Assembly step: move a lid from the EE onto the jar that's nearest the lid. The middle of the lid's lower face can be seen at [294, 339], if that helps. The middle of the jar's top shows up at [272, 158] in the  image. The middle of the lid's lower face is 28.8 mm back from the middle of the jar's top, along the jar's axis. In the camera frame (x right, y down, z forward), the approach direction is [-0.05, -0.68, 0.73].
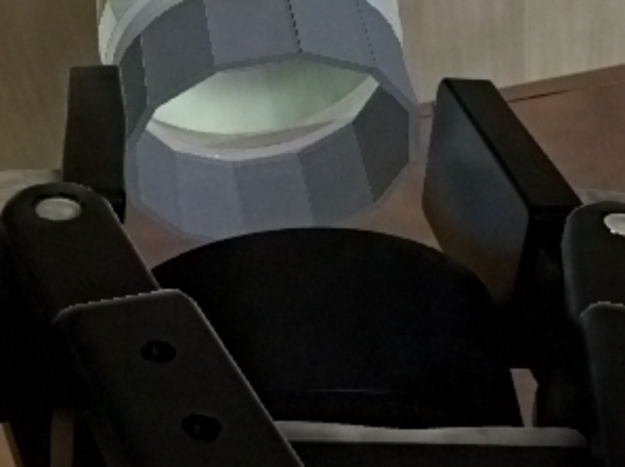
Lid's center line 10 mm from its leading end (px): [303, 416]
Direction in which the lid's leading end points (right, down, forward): [0.01, -0.70, 0.72]
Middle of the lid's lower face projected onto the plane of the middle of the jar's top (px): [260, 158]
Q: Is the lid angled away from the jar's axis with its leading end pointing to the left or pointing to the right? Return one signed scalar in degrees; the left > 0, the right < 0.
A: -3.7
